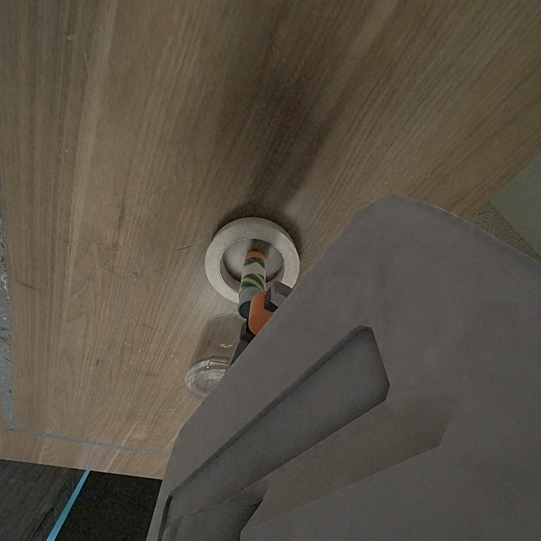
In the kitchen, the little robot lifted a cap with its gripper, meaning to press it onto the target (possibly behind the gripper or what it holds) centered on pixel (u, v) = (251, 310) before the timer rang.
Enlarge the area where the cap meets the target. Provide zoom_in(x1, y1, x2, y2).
zoom_in(200, 250, 310, 360)
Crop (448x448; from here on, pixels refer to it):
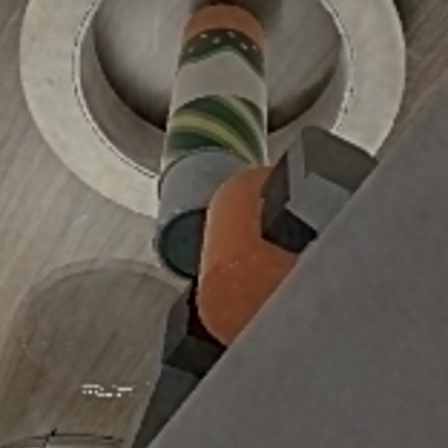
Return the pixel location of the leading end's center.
[273, 219]
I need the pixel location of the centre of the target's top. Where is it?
[209, 247]
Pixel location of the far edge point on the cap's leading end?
[270, 269]
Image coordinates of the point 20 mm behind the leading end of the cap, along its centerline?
[271, 289]
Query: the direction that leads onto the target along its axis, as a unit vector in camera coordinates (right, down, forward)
[-0.04, -0.51, 0.86]
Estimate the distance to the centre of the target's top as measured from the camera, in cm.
17.9 cm
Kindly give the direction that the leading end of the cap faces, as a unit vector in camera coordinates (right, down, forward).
[0.00, -0.48, 0.88]
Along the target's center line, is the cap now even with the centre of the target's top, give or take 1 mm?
No
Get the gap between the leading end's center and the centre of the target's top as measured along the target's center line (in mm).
7.4 mm
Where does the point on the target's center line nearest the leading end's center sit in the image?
[207, 271]
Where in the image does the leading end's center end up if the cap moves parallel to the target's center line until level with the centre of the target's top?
[272, 196]
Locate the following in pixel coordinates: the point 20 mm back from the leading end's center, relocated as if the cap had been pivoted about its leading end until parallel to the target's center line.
[275, 292]
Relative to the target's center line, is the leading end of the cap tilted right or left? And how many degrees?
Right, 2 deg
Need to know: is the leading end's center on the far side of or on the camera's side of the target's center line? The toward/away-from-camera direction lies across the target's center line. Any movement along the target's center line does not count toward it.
Camera's side
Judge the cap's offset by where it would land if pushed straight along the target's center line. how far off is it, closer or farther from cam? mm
closer, 14.3 mm
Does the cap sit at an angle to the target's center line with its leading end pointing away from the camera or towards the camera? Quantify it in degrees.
Away, 2 deg
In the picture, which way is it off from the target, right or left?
right
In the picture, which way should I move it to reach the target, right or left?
left
